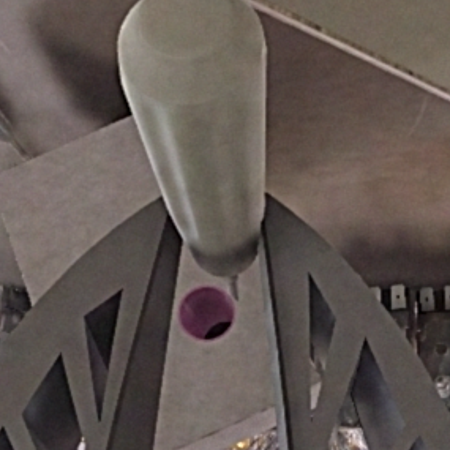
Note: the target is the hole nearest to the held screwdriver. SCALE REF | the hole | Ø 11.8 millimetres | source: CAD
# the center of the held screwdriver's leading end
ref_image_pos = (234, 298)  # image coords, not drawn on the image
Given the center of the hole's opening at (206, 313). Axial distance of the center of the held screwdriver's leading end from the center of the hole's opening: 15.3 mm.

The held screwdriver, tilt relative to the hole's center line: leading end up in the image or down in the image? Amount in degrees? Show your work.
Leading end at (234, 298)
50 mm back along its center line: (219, 215)
If it were straight, that would be at (201, 219)
The difference has a component of 4.5 px up in the image
At about 6.82 px/mm, that's 4.5 / 6.82 = 0.7 mm
Its tail end leans asin(0.7 / 50) = 1° that way, so its leading end points down in the image
So: down, 1°
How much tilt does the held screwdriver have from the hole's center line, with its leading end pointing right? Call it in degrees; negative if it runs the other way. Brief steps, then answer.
Leading end at (234, 298)
50 mm back along its center line: (219, 215)
If it were straight, that would be at (201, 219)
The difference has a component of 18.3 px right
At about 7.14 px/mm, that's 18.3 / 7.14 = 2.6 mm
Its tail end leans asin(2.6 / 50) = 3° that way, so its leading end points left
So: -3
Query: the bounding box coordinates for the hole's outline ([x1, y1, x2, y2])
[179, 287, 233, 339]
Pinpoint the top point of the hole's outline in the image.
(207, 287)
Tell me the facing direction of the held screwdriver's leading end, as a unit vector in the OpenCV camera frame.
[-0.05, 0.48, 0.88]
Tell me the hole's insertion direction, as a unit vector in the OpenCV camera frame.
[0.00, 0.47, 0.89]
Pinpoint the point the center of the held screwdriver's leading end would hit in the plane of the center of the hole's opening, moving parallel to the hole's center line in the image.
(241, 313)
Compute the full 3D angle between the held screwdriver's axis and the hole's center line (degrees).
3°
